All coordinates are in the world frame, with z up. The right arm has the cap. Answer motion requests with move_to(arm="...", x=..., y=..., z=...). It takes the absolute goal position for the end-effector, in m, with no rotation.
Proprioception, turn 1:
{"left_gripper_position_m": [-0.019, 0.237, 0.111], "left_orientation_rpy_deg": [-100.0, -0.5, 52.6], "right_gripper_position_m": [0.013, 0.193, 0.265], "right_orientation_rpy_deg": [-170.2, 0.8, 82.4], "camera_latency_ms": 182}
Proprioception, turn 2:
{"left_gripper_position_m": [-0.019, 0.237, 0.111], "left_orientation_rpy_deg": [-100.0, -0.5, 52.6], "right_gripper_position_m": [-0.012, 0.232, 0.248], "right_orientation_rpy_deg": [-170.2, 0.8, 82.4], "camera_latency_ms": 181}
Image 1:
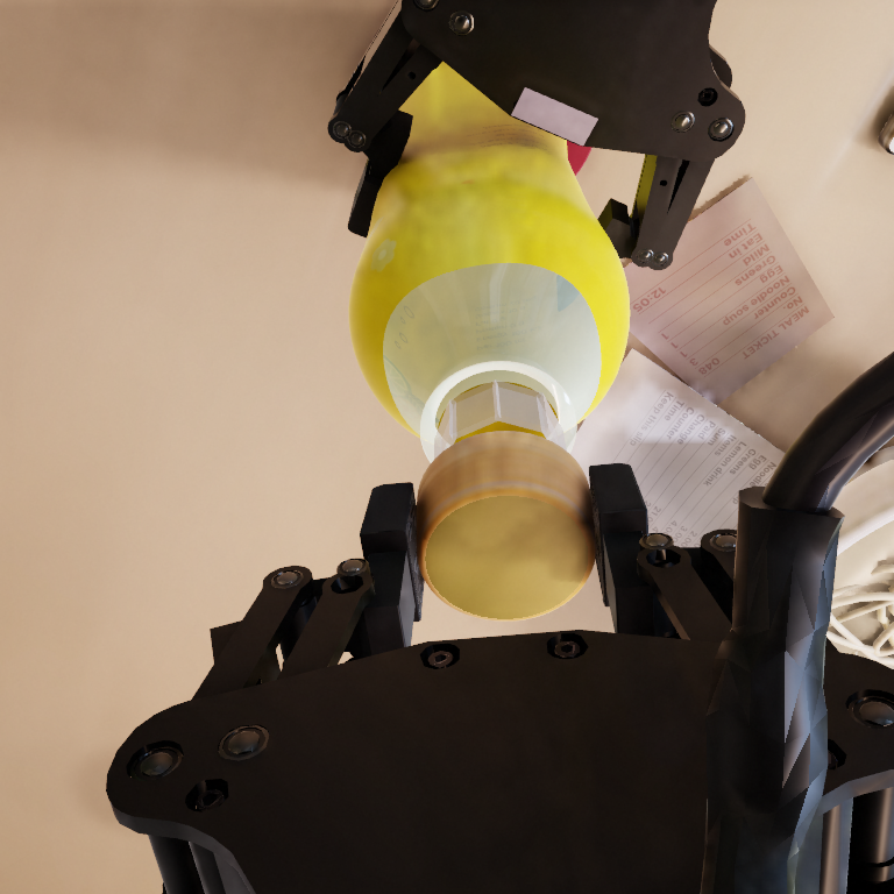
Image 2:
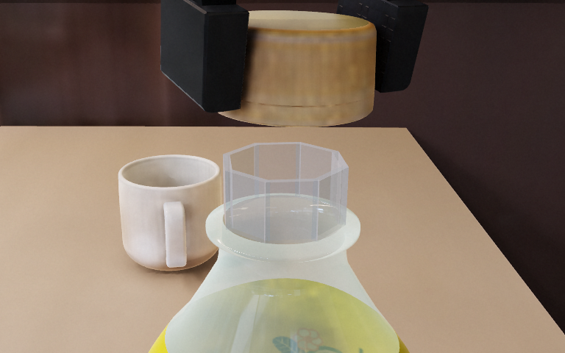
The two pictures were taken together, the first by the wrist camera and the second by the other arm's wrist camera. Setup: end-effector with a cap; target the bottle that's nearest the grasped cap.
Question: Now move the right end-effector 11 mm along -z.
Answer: move_to(arm="right", x=-0.012, y=0.232, z=0.237)
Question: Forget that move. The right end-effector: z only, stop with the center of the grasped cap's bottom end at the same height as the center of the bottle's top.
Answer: move_to(arm="right", x=-0.012, y=0.232, z=0.236)
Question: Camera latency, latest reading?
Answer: 181 ms
